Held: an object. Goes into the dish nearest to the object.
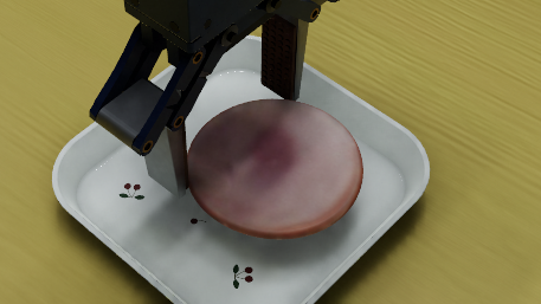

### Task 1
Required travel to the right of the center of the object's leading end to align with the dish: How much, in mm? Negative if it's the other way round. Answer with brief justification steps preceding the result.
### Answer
Leading end at (274, 168), dish at (240, 167)
Gap along the axis ≈ 5.3 mm
Pushed straight in, it lands at (274, 174)
Its miss has a component of 33.1 px to the right
Scale that way ≈ 2.03 px/mm
Offset = 33.1 / 2.03 = 16.3 mm
So: -16.3
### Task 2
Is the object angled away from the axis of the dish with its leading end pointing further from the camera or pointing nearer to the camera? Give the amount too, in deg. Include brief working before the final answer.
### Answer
If it were straight, the object would be seen about 38° from end-on
It's seen about 38° from end-on
Its back end leans 38 - 38 = 0°
So: 0 degrees
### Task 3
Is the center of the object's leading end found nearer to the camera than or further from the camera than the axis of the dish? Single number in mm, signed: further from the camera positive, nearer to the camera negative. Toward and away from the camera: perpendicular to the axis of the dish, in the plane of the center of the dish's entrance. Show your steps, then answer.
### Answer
Leading end at (274, 168), dish at (240, 167)
Gap along the axis ≈ 5.3 mm
Pushed straight in, it lands at (274, 174)
Its miss has a component of 7.1 px nearer to the camera
Scale that way ≈ 1.61 px/mm
Offset = 7.1 / 1.61 = 4.4 mm
So: -4.4
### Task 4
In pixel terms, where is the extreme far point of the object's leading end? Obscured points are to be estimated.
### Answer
(273, 102)
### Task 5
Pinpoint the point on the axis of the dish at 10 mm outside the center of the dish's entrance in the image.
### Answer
(240, 154)
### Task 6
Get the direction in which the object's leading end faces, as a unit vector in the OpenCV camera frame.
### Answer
[0.00, 0.68, 0.74]
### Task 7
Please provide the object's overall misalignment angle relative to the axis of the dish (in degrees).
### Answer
1 degree
